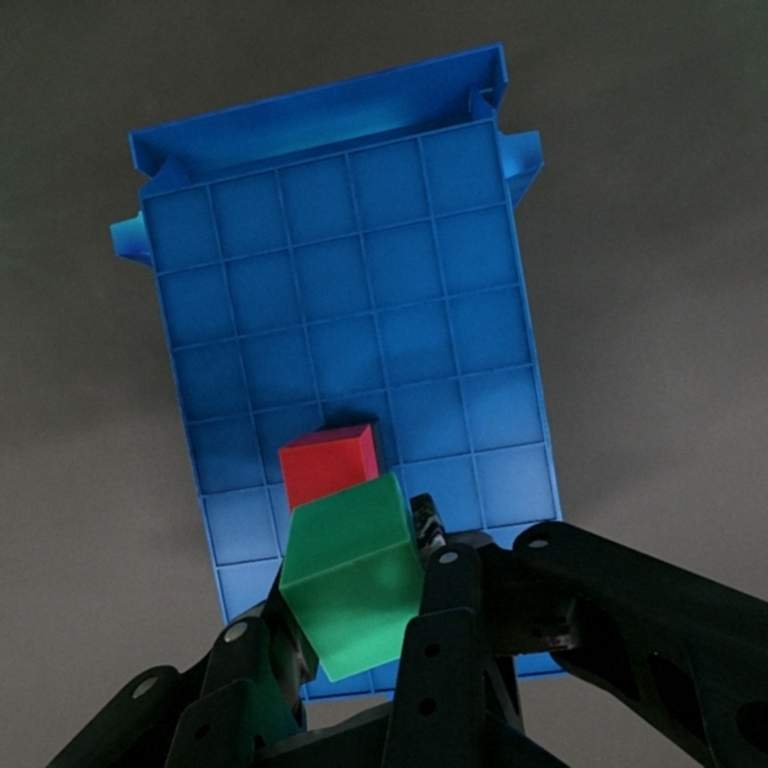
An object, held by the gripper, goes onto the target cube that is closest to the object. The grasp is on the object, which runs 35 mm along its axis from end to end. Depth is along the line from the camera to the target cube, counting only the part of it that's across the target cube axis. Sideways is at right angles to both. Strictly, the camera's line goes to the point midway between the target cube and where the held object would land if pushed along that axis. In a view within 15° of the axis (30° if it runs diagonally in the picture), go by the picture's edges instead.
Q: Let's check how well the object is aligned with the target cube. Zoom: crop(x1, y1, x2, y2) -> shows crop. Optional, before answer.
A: crop(210, 410, 490, 690)
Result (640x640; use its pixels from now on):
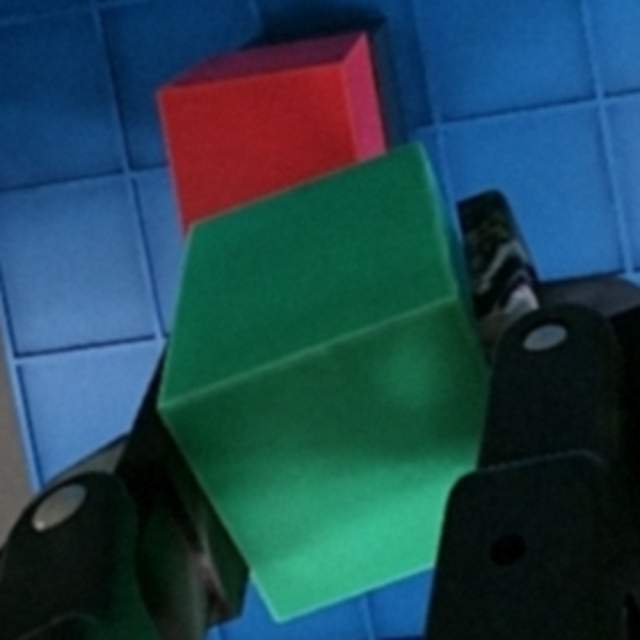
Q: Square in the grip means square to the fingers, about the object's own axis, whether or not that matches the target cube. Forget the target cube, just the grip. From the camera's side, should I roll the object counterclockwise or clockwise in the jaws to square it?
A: counterclockwise
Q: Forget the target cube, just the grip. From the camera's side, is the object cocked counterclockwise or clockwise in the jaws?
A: clockwise
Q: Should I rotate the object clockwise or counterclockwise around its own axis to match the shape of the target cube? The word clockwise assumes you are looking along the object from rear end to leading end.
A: clockwise
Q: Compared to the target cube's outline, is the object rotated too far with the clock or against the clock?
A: against
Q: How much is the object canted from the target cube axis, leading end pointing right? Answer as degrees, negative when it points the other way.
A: -15.4
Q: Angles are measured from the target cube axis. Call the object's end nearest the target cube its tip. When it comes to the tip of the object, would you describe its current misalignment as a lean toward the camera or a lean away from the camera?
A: Toward
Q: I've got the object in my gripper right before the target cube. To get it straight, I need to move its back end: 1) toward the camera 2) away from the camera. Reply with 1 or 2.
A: 1
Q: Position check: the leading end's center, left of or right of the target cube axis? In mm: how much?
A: right, 19.8 mm
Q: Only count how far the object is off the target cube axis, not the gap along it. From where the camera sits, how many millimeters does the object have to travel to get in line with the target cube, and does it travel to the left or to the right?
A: 19.8 mm, to the left
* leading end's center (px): (347, 276)
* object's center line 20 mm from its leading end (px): (355, 375)
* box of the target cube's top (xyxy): [153, 59, 377, 277]
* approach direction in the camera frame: [0.08, -0.06, 0.99]
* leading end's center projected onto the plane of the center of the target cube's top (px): (370, 205)
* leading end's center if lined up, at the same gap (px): (219, 233)
